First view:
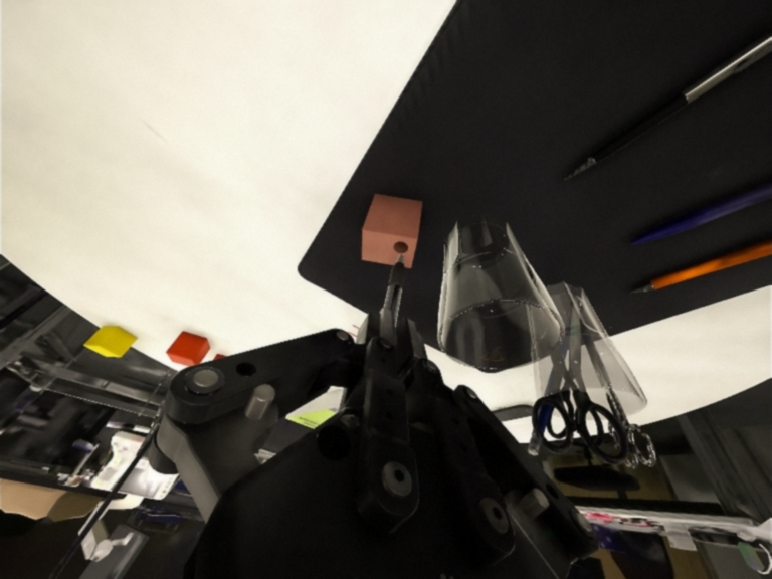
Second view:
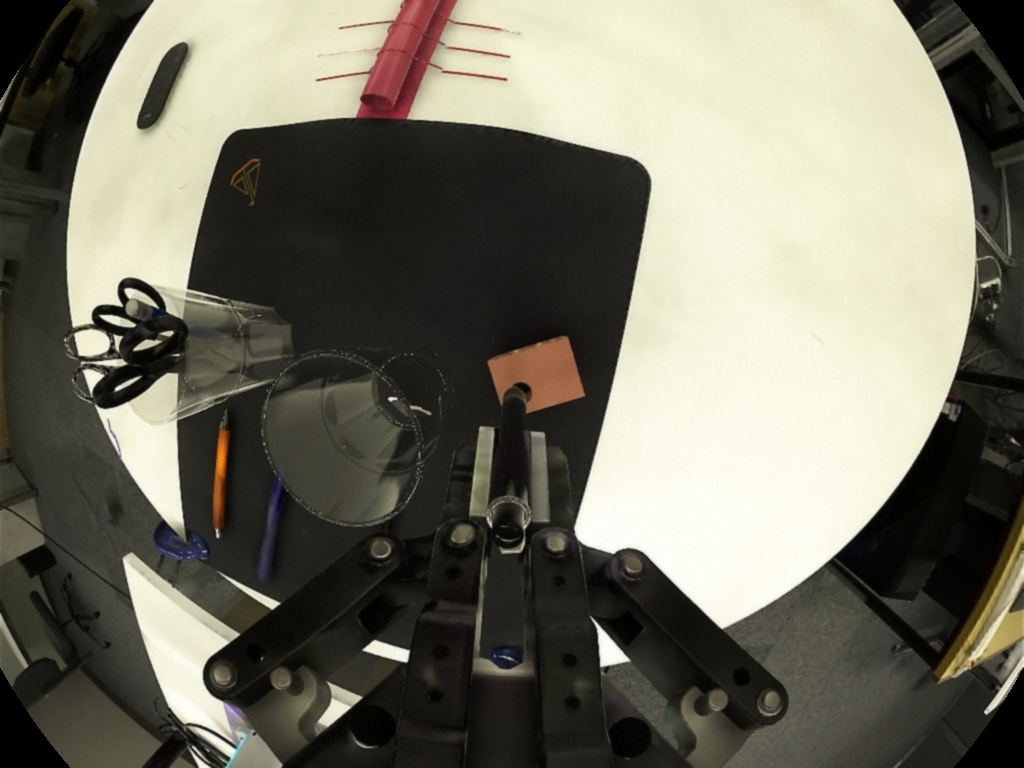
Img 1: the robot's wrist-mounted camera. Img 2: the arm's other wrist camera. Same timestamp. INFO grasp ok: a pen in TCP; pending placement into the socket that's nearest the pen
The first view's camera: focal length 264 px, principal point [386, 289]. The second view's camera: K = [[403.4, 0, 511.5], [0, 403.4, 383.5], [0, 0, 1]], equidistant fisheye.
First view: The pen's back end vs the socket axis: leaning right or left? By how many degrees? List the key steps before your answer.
Leading end at [401, 255]
50 mm back along its center line: [392, 299]
If it were straight, that would be at [393, 304]
The difference has a component of 1.1 px left
At about 1.49 px/mm, that's 1.1 / 1.49 = 0.7 mm
Its back end leans asin(0.7 / 50) = 1° that way, so its leading end points right
So: left, 1°

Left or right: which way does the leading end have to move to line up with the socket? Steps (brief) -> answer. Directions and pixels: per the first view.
Leading end at [401, 255], socket at [400, 247]
Gap along the axis ≈ 5.4 mm
Pushed straight in, it lands at [402, 251]
Its miss has a component of 2.3 px right
Scale that way ≈ 1.23 px/mm
Offset = 2.3 / 1.23 = 1.9 mm
So: left

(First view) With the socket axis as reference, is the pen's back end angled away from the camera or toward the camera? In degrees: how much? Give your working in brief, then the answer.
Leading end at [401, 255]
50 mm back along its center line: [392, 299]
If it were straight, that would be at [393, 304]
The difference has a component of 4.4 px toward the camera
At about 0.92 px/mm, that's 4.4 / 0.92 = 4.8 mm
Its back end leans asin(4.8 / 50) = 6° that way, so its leading end points away from the camera
So: toward, 6°

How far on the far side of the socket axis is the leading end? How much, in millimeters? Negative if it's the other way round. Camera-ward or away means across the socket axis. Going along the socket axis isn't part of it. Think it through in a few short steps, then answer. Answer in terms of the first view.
Leading end at [401, 255], socket at [400, 247]
Gap along the axis ≈ 5.4 mm
Pushed straight in, it lands at [402, 251]
Its miss has a component of 3.5 px away from the camera
Scale that way ≈ 0.95 px/mm
Offset = 3.5 / 0.95 = 3.7 mm
So: 3.7
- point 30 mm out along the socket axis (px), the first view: [395, 273]
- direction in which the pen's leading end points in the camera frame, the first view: [0.16, -0.68, 0.72]
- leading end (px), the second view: [514, 389]
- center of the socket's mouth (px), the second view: [520, 393]
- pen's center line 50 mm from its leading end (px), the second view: [513, 417]
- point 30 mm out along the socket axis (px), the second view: [518, 403]
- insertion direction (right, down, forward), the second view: [0.06, -0.12, 0.99]
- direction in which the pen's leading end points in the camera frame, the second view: [0.02, -0.21, 0.98]
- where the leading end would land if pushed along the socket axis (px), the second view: [515, 387]

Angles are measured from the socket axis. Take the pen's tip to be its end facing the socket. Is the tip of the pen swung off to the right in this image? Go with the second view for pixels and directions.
No.
